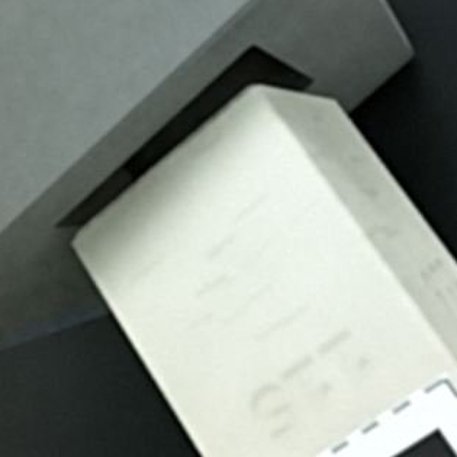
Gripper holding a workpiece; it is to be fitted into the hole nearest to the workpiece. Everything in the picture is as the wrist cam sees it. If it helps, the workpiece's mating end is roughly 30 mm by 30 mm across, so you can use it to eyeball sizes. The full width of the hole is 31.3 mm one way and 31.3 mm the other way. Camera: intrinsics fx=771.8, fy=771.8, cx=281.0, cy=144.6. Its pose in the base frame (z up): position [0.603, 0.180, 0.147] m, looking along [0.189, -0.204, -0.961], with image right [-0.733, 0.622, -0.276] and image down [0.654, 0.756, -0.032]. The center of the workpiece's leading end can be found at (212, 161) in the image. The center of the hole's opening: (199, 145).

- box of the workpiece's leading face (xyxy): [65, 79, 333, 240]
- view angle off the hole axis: 74°
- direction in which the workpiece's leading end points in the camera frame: [-0.57, -0.80, 0.21]
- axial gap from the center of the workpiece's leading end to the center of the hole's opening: 2 mm
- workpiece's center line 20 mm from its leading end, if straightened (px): (309, 282)
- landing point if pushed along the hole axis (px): (201, 147)

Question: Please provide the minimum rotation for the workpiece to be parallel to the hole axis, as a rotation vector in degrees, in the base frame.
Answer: [-1, 0, 4]

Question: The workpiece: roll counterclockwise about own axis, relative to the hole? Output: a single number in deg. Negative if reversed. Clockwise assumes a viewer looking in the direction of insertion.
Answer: 6

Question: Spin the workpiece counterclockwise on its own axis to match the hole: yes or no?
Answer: no

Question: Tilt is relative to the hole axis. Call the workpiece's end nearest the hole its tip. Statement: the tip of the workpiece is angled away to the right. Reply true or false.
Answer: true

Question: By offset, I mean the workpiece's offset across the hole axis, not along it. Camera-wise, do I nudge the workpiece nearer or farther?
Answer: nearer

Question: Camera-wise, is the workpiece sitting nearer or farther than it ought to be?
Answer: farther

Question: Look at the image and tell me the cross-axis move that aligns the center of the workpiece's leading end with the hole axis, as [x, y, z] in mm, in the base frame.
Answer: [-0.3, 0.0, 1.1]

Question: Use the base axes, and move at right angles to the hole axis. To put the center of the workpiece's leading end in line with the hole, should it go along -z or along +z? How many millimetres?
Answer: 1 mm +z

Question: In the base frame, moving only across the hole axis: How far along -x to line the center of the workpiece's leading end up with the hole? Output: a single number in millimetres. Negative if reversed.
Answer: 0

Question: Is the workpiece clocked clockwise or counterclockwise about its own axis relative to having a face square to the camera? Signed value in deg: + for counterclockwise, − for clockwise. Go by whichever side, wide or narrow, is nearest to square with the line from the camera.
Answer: 21

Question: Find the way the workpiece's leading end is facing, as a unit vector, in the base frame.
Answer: [-0.06, -1.00, -0.02]
